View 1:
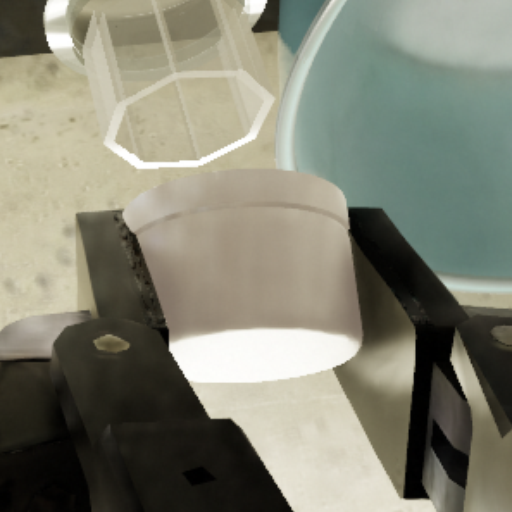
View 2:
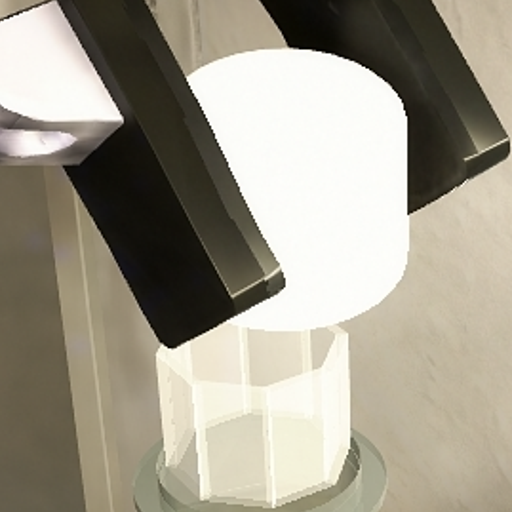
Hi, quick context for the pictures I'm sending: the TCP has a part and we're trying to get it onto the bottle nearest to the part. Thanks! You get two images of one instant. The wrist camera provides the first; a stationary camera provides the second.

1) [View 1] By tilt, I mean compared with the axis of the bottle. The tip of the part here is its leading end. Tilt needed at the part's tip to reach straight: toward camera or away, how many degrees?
Away, 7°

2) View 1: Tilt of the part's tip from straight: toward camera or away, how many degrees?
Toward, 7°

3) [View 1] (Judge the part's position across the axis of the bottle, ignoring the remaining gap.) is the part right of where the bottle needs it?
yes

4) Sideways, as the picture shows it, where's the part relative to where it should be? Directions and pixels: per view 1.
Too far right

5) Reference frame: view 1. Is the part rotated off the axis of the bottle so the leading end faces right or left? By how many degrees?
9° right

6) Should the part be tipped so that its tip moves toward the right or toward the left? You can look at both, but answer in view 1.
Its tip should move toward the left.

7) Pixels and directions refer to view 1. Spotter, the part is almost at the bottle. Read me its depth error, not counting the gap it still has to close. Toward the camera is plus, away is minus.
-4.1 mm

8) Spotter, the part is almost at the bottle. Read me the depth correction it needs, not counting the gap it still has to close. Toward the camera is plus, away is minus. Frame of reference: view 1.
+4.1 mm
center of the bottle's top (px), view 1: (188, 121)
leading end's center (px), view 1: (232, 211)
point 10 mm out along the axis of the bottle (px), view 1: (205, 182)
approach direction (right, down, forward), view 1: [-0.13, -0.80, 0.58]
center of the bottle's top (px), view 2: (251, 343)
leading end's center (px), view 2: (285, 251)
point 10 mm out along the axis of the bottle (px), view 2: (248, 271)
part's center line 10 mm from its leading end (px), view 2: (283, 183)
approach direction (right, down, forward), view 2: [0.00, 0.84, 0.55]
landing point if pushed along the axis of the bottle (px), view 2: (289, 344)
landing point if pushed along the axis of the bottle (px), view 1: (208, 132)

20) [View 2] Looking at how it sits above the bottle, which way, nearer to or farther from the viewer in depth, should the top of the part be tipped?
Away from the viewer

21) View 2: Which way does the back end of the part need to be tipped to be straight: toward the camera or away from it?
The back end needs to be tipped away from the camera.
